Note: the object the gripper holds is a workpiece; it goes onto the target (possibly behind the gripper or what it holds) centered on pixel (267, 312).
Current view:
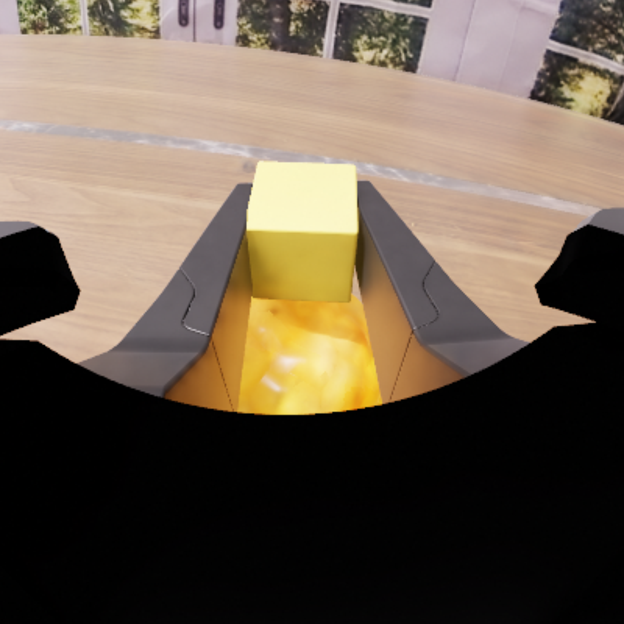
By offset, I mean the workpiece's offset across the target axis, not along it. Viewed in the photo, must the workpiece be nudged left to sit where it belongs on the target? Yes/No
Yes
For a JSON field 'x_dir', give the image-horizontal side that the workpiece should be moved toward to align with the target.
left
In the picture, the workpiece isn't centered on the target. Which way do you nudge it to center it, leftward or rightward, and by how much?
Leftward, 8 mm
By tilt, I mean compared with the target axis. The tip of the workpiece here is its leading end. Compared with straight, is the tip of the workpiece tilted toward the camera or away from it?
The tip is tilted 6° away from the camera.
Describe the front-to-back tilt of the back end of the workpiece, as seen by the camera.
Leaning toward the camera
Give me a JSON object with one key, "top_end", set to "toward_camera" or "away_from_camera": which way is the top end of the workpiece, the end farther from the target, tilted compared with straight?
{"top_end": "toward_camera"}
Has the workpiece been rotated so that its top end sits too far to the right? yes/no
no
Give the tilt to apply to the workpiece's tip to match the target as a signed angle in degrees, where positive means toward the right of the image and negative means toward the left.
-6°
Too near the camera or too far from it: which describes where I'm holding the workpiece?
Too far from it.
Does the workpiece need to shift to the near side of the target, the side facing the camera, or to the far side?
near
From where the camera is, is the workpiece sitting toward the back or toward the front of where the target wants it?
back
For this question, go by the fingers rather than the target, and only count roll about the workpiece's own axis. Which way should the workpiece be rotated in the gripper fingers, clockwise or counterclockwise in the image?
Counterclockwise
